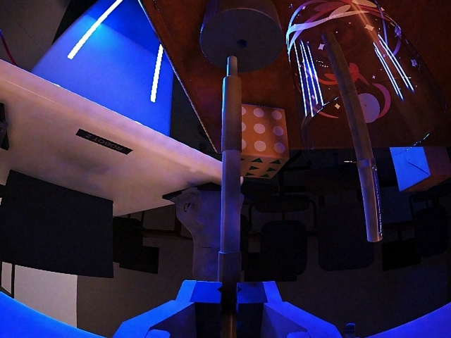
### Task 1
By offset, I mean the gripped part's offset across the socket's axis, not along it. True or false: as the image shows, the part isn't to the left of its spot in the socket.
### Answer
False
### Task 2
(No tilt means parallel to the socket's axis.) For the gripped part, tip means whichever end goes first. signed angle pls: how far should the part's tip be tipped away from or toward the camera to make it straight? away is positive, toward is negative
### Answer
+9.3°
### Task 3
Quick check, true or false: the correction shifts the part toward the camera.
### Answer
False
